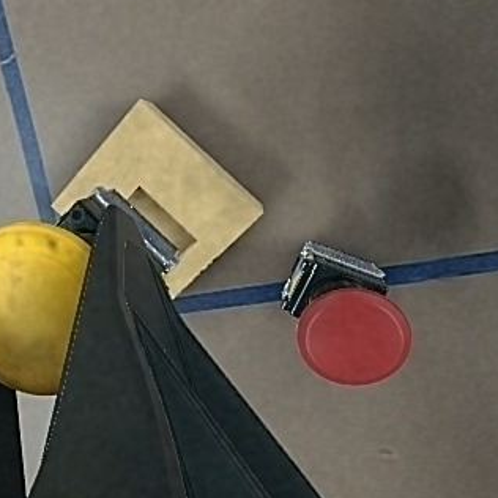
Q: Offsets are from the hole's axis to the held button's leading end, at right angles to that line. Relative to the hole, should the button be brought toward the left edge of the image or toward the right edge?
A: It should be brought toward the left edge.
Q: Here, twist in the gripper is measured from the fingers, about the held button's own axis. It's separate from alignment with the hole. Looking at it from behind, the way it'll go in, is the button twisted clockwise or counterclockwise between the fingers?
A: counterclockwise
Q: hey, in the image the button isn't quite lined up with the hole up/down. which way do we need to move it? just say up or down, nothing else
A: down
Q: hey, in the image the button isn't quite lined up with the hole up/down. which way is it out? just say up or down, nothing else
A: up
